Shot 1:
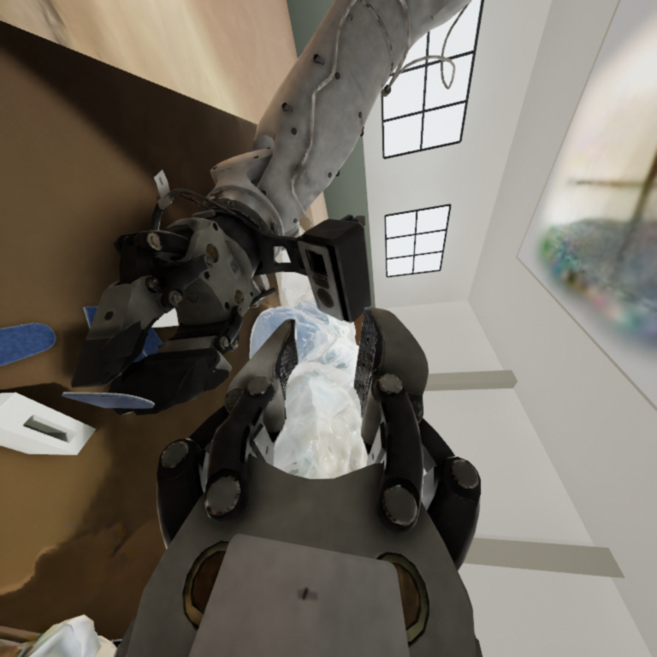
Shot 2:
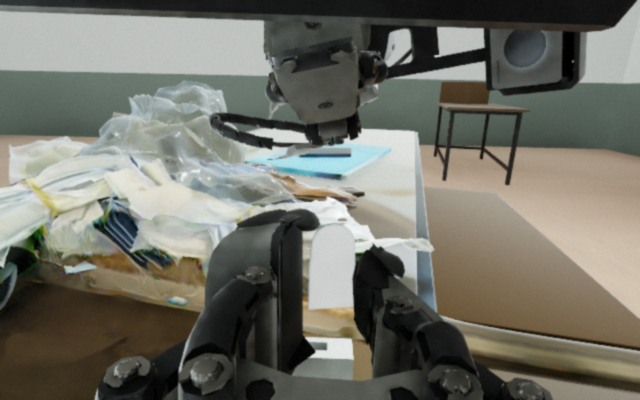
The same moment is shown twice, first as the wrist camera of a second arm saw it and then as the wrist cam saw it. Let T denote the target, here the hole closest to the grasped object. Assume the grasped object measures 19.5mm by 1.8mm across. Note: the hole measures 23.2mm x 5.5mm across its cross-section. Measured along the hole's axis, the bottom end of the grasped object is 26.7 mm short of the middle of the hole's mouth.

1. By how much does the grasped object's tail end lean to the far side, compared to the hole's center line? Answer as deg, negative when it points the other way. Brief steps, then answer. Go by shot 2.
If it were straight, the grasped object would be seen about 56° from end-on
It's seen about 59° from end-on
Its tail end leans 59 - 56 = 3° to the far side, so its leading end points to the near side
So: +3
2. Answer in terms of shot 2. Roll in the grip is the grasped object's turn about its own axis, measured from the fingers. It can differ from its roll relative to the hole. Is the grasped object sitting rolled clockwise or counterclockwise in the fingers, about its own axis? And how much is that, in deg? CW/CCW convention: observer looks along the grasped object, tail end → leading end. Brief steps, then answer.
Across its leading end, its midline runs from (307, 309) to (353, 306)
Square in the fingers, that would run from (307, 306) to (354, 308)
So it's rolled about 11° counterclockwise
So: 11 degrees counterclockwise
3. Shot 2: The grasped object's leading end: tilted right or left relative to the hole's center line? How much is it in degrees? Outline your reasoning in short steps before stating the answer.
Leading end at (330, 307)
30 mm back along its center line: (333, 240)
If it were straight, that would be at (333, 241)
The difference has a component of 0.4 px right
At about 2.51 px/mm, that's 0.4 / 2.51 = 0.2 mm
Its tail end leans asin(0.2 / 30) = 0° that way
So: 0 degrees
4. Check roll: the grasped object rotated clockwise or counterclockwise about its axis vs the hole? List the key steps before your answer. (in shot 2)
Across its leading end, its midline runs from (307, 309) to (353, 306)
Matched to the hole, that would run from (307, 306) to (354, 308)
So it's rolled about 11° counterclockwise
So: counterclockwise
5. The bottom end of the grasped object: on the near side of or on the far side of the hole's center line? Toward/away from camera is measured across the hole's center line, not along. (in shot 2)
near side
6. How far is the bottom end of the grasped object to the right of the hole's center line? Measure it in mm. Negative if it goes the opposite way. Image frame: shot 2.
+12.1
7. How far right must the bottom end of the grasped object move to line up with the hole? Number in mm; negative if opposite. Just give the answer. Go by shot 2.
-12.1
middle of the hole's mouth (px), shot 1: (52, 429)
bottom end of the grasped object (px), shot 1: (84, 400)
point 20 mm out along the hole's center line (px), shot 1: (82, 429)
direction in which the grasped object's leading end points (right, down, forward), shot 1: [-0.97, 0.05, 0.22]
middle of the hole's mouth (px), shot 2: (302, 345)
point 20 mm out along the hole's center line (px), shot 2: (302, 308)
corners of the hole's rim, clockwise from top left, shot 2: (278, 340), (327, 342), (327, 350), (276, 348)
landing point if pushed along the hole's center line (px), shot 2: (329, 360)
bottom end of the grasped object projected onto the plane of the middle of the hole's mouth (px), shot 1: (42, 401)
